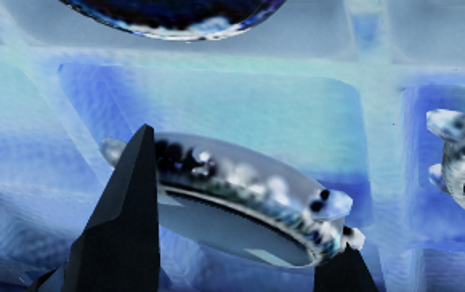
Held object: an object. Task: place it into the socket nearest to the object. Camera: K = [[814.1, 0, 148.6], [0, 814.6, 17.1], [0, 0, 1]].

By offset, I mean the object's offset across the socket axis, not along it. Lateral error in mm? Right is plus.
3.5 mm
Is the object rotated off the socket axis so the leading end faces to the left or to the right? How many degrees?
right, 6°
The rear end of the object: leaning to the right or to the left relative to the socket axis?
left
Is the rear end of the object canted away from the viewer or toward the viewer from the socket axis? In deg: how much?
away, 8°
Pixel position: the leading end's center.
(237, 171)
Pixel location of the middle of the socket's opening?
(223, 153)
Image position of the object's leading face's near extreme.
(243, 138)
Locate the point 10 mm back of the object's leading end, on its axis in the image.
(222, 219)
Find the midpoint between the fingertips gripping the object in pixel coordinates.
(235, 181)
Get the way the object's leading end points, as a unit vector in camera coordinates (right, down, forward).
[0.34, -0.85, 0.41]
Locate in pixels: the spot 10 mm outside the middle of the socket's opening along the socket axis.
(213, 198)
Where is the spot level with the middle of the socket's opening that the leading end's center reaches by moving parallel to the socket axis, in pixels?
(240, 155)
